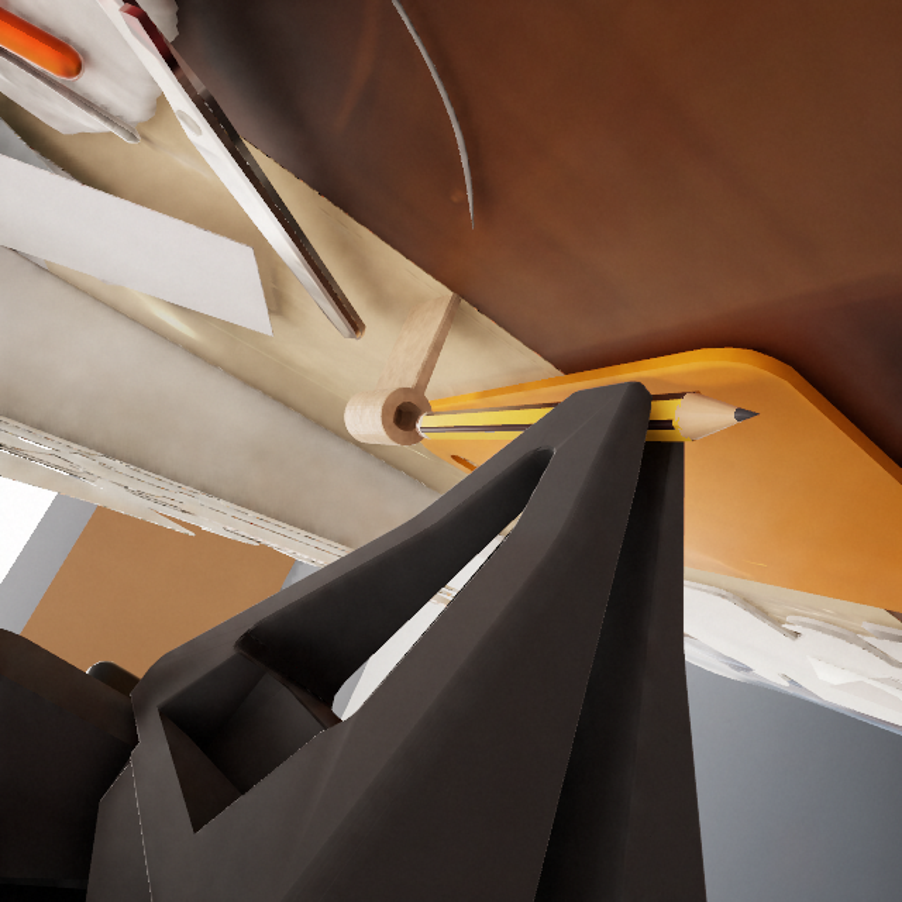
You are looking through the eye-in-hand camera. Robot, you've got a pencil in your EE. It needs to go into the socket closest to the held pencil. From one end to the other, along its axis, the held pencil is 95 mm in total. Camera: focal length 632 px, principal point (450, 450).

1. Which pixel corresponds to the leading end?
(425, 425)
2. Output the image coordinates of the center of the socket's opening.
(407, 416)
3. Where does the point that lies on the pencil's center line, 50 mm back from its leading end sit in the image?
(541, 421)
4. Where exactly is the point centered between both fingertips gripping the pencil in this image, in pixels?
(631, 407)
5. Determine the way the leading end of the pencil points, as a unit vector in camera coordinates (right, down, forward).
[-0.46, -0.02, 0.89]
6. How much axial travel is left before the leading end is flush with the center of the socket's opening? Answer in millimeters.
8.6 mm
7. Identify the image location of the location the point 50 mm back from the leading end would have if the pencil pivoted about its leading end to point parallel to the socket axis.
(558, 428)
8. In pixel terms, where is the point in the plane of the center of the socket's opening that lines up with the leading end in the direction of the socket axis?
(409, 425)
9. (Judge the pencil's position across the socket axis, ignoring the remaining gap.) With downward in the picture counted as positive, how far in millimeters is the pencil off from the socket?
+2.3 mm
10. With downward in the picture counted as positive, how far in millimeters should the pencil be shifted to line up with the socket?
-2.3 mm
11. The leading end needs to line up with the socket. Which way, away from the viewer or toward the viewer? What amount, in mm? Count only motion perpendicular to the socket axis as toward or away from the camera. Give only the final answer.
Toward, 0.7 mm
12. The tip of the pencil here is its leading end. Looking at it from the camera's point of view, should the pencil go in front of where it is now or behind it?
front
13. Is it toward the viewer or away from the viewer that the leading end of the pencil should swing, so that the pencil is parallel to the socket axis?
Toward
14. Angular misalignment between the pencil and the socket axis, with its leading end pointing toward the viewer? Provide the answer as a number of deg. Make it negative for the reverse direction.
-4
